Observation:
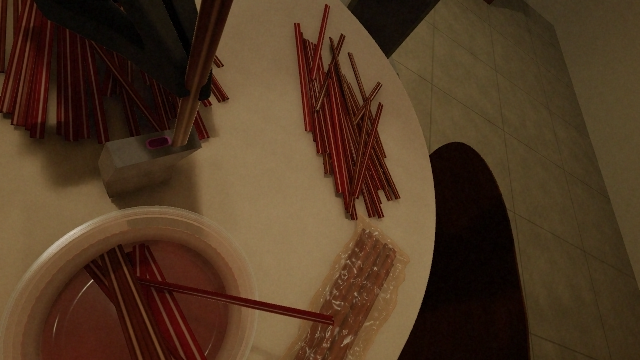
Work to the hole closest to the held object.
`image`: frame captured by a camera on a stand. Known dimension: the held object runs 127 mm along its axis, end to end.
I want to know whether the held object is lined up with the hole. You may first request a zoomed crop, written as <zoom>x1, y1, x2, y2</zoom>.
<zoom>130, 90, 230, 190</zoom>
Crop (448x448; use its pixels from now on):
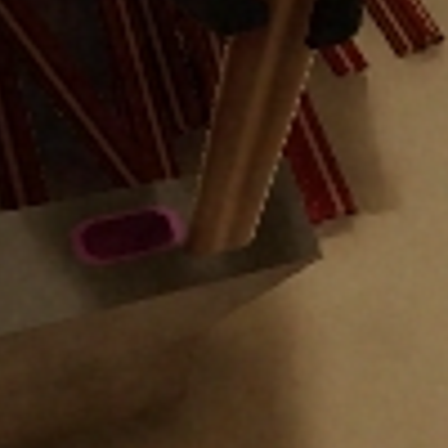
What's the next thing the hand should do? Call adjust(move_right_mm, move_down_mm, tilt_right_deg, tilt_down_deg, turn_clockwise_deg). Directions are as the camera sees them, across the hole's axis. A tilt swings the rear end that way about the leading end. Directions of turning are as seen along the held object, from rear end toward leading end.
adjust(-7.1, -0.5, 9, 6, 0)
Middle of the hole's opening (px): (128, 234)
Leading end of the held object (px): (218, 243)
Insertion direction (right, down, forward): [-0.61, 0.11, 0.78]
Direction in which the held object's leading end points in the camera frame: [-0.47, 0.22, 0.85]
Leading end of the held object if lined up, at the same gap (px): (136, 226)
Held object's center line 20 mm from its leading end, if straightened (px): (280, 196)
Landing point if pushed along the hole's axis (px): (208, 251)
